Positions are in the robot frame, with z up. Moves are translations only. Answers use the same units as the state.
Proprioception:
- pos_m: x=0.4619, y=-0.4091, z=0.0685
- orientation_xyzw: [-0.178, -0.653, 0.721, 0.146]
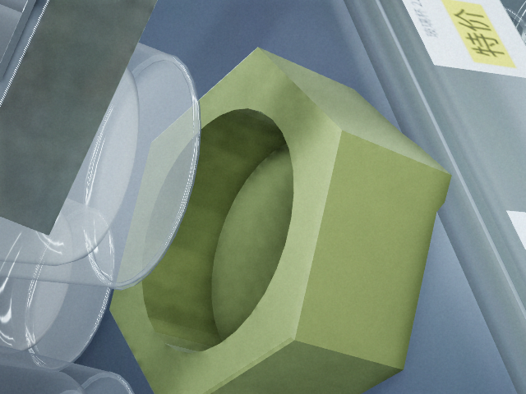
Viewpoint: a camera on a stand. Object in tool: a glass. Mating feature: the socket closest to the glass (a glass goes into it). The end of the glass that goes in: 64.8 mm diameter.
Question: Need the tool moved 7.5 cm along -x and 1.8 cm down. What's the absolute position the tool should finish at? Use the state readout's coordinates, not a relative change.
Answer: x=0.3869, y=-0.4091, z=0.0505
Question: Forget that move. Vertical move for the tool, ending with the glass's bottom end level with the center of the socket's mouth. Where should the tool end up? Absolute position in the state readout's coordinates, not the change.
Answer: x=0.4619, y=-0.4091, z=0.0480
